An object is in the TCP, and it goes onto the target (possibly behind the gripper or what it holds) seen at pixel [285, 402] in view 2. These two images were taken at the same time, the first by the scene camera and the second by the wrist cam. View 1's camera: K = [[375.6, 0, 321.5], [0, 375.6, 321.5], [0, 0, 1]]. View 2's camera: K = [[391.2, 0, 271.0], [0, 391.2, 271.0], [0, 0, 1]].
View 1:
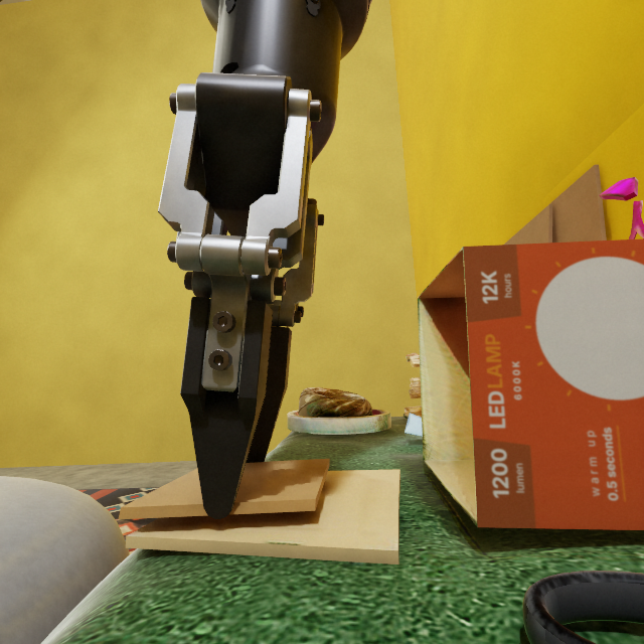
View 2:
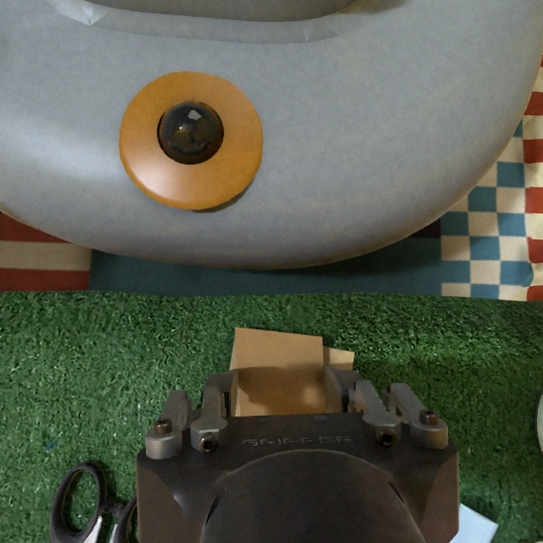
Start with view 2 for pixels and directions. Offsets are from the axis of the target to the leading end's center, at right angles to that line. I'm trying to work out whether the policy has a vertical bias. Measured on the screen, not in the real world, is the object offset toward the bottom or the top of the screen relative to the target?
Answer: Top

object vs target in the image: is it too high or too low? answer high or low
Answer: high

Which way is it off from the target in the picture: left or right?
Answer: Left

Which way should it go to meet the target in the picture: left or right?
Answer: Right
